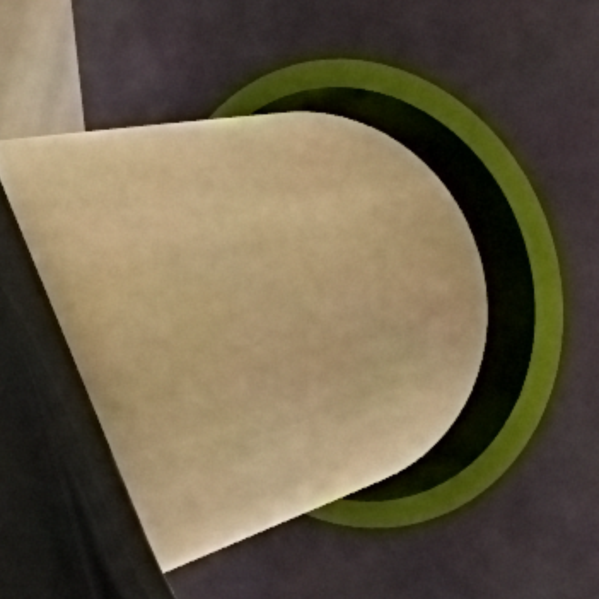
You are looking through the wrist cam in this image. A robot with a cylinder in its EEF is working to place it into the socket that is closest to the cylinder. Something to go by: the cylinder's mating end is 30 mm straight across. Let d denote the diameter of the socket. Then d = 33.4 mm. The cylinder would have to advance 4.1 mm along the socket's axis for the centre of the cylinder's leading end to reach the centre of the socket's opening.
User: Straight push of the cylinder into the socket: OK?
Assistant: Not yet. Tilt the cylinder's rear end 6° to the far side, pivoting on its leading end. Then slide it straight in.
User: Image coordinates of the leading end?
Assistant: (308, 301)
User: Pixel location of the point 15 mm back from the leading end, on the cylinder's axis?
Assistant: (211, 327)
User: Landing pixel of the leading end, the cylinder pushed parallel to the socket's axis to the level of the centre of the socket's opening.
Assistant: (337, 294)
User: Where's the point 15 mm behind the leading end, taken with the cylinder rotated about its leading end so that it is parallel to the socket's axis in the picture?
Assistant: (193, 331)
